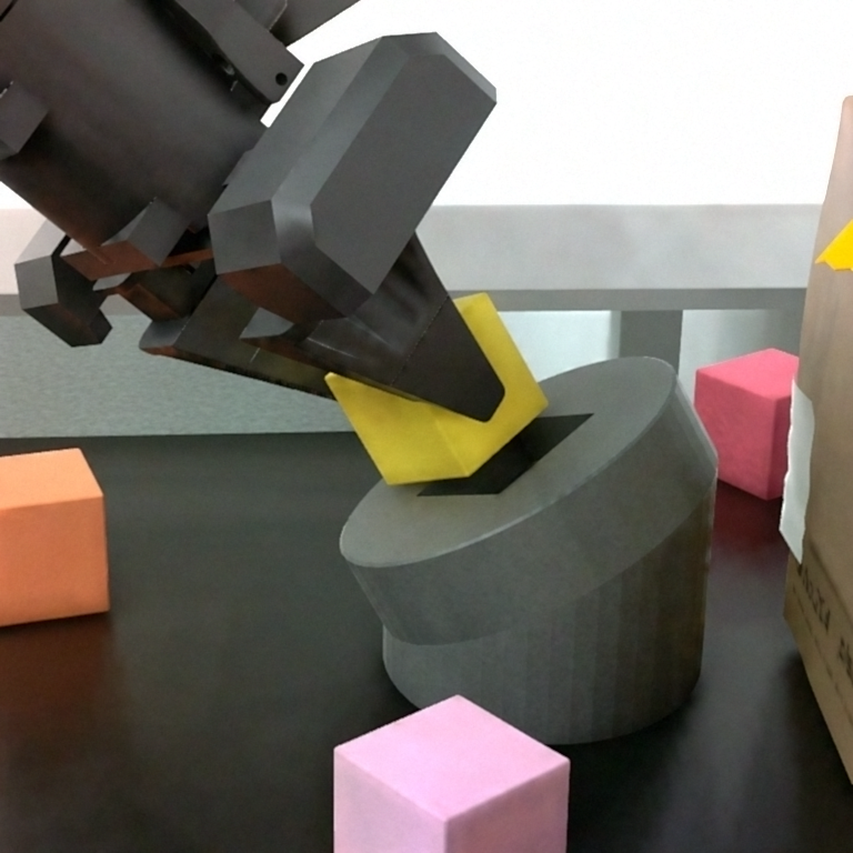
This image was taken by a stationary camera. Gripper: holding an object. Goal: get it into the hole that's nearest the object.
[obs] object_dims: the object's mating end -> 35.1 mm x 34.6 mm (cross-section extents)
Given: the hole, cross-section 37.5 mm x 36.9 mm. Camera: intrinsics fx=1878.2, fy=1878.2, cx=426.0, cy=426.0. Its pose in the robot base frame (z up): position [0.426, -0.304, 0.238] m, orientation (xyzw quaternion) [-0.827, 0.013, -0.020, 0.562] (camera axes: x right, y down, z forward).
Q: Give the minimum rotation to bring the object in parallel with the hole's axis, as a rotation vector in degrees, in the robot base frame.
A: [0, 1, 0]
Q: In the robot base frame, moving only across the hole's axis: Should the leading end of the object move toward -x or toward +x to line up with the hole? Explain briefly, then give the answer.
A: Move to the right ≈ 6.9 mm, along [0.87, 0.12, 0.48]
Move away from the viewer ≈ -18.1 mm, along [-0.07, 0.99, -0.13]
x: 6.9 × 0.87 + -18.1 × -0.07 = 7.3 mm
Answer: +x
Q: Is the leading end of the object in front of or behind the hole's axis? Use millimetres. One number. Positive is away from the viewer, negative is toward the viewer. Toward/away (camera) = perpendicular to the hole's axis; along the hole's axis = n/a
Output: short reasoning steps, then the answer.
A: Leading end at (469, 447), hole at (504, 455)
Gap along the axis ≈ 1.0 mm
Pushed straight in, it lands at (470, 450)
Its miss has a component of 20.7 px away from the viewer
Scale that way ≈ 1.14 px/mm
Offset = 20.7 / 1.14 = 18.2 mm
Answer: +18.2
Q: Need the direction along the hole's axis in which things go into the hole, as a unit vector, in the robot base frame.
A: [0.49, -0.08, -0.87]
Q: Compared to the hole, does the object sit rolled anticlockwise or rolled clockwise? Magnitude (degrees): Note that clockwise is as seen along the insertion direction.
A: anticlockwise, 5°
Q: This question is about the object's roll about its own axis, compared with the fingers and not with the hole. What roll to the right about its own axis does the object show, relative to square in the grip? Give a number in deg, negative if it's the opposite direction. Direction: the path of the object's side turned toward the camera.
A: +10
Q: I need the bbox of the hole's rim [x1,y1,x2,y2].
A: [414, 412, 596, 496]
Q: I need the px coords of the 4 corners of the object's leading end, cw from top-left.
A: (388, 488), (468, 418), (550, 404), (469, 478)
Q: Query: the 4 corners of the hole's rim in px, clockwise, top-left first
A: (414, 496), (508, 419), (596, 412), (498, 494)
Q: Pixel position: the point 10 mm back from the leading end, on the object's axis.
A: (450, 415)
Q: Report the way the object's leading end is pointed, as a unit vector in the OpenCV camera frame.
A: [0.49, 0.83, 0.27]
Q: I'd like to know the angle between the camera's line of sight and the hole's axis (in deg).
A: 72°
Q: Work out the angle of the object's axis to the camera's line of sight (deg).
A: 73°
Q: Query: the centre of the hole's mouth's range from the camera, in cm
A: 48.1 cm
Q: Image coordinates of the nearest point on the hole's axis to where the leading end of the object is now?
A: (502, 452)
